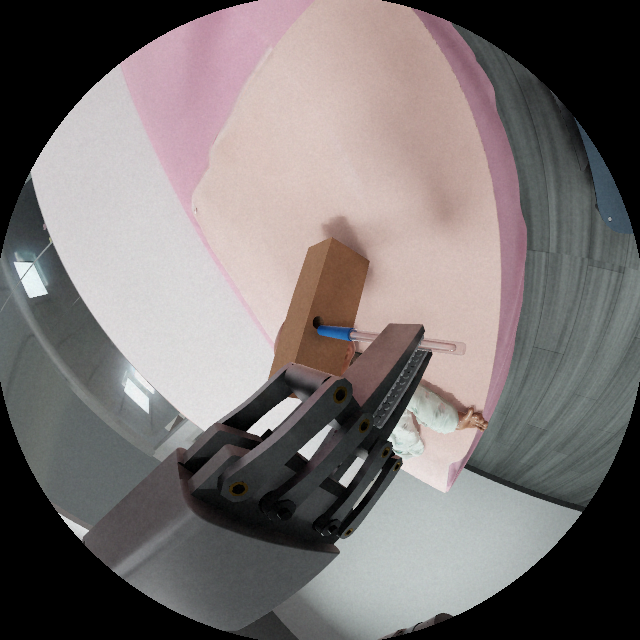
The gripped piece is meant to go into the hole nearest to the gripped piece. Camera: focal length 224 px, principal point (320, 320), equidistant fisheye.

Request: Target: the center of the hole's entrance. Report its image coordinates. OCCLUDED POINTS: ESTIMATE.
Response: (318, 322)
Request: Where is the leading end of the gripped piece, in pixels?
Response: (320, 330)
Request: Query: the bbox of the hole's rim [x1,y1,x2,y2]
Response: [312, 316, 323, 329]
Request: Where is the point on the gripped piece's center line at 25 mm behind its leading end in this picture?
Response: (338, 332)
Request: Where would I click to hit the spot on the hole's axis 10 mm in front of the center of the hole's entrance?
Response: (324, 323)
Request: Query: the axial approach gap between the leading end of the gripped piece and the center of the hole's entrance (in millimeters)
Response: 2.1
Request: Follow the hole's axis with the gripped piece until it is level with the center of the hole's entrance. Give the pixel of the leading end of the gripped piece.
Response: (319, 329)
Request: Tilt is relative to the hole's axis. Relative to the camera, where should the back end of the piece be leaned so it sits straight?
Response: Toward the camera
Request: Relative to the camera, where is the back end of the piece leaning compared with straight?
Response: Away from the camera
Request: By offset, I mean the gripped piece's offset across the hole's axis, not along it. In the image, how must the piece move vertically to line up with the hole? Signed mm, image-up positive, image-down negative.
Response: +6.3 mm
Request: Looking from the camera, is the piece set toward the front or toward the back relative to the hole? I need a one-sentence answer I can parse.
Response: It is set toward the back.
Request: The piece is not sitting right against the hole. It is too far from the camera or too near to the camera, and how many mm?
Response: Too far from the camera, by 2.3 mm.
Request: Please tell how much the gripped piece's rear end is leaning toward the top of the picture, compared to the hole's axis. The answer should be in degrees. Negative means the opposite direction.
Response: 0
